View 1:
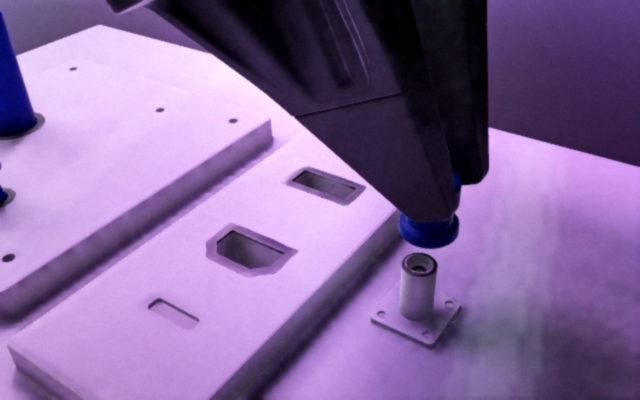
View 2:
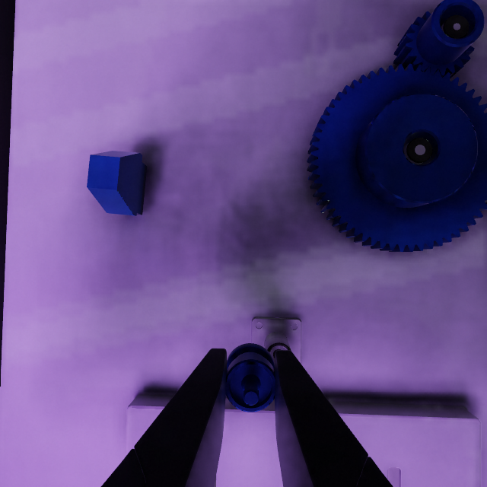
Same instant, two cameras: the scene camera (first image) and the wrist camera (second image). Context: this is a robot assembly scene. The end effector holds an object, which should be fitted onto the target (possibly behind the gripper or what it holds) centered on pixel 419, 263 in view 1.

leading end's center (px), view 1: (428, 230)
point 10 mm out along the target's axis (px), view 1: (422, 229)
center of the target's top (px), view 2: (279, 356)
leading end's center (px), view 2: (250, 366)
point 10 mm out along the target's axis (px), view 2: (281, 368)
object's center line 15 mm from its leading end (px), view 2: (251, 386)
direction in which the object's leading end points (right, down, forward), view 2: [0.01, 0.03, 1.00]
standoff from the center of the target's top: 3 mm
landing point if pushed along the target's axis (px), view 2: (250, 363)
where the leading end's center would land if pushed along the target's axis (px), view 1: (427, 240)
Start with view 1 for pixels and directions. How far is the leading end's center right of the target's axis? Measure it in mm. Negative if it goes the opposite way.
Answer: 1
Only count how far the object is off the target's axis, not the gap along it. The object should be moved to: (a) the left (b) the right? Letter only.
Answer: a
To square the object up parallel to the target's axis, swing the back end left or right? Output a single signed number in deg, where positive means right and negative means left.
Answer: 0
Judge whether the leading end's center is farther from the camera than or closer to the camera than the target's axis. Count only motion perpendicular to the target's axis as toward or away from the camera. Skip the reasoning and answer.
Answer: farther
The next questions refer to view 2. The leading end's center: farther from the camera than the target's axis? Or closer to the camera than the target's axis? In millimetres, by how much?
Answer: 1 mm farther
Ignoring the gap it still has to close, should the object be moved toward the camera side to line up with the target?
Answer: Yes
